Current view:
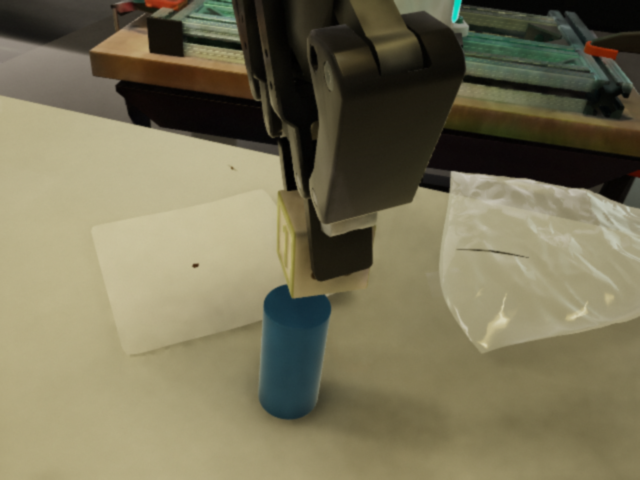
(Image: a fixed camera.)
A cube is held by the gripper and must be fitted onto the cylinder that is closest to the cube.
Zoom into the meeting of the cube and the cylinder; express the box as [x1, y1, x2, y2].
[210, 210, 400, 400]
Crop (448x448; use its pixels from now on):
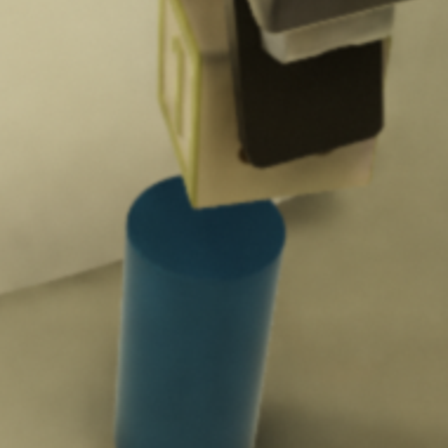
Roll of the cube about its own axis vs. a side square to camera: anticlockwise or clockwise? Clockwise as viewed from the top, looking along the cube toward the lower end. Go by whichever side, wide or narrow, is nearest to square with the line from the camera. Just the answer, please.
anticlockwise
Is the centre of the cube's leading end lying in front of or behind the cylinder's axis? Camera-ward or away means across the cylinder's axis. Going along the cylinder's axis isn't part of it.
in front
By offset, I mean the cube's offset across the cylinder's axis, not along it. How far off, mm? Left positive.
-7.7 mm
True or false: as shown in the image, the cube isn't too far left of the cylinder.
True
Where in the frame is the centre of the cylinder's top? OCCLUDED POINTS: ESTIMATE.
[206, 223]
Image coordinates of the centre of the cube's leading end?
[260, 141]
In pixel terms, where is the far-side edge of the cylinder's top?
[213, 171]
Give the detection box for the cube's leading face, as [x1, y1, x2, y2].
[152, 80, 375, 212]
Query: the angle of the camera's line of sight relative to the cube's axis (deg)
50
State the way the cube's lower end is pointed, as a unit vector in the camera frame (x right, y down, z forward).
[-0.08, 0.80, 0.60]
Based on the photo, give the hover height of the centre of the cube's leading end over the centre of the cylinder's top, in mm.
21.8
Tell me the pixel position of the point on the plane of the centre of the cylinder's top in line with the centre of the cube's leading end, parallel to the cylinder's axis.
[248, 236]
